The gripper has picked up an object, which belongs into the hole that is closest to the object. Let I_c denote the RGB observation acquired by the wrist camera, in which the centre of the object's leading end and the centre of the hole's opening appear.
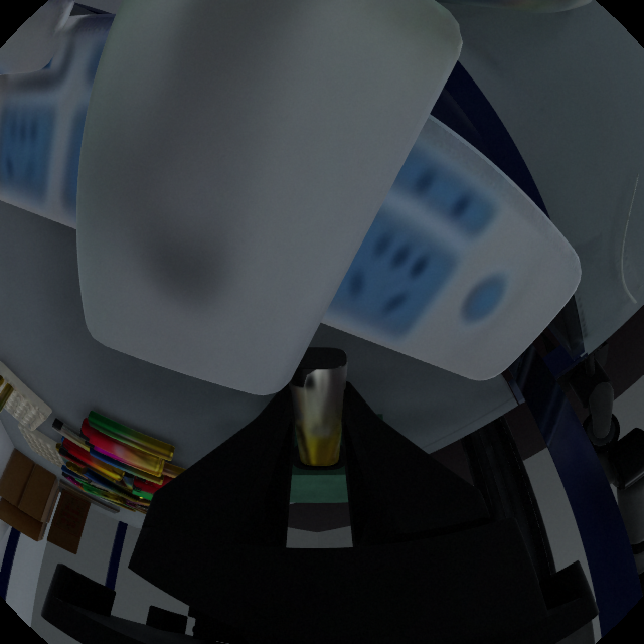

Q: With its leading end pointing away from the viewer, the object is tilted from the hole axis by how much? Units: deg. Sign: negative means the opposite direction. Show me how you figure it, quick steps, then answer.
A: If it were straight, the object would be seen about 25° from end-on
It's seen about 24° from end-on
Its back end leans 25 - 24 = 1° toward the viewer, so its leading end points away from the viewer
Final answer: 1
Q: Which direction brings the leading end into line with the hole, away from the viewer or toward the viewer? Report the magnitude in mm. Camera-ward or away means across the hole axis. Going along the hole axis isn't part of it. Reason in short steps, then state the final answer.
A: Leading end at x=319, y=458, hole at x=319, y=456
Gap along the axis ≈ 2.5 mm
Pushed straight in, it lands at x=319, y=460
Its miss has a component of 4.2 px toward the viewer
Scale that way ≈ 1.57 px/mm
Offset = 4.2 / 1.57 = 2.7 mm
Final answer: 2.7 mm away
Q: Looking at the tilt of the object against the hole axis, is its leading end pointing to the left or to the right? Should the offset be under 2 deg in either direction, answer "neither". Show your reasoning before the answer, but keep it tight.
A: Leading end at x=319, y=458
50 mm back along its center line: x=318, y=408
If it were straight, that would be at x=315, y=408
The difference has a component of 2.3 px to the right
At about 2.42 px/mm, that's 2.3 / 2.42 = 1.0 mm
Its back end leans asin(1.0 / 50) = 1° that way, so its leading end points to the left
Final answer: neither
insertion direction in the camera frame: [0.02, 0.78, 0.62]
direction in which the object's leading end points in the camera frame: [0.01, 0.78, 0.62]
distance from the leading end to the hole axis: 2.7 mm
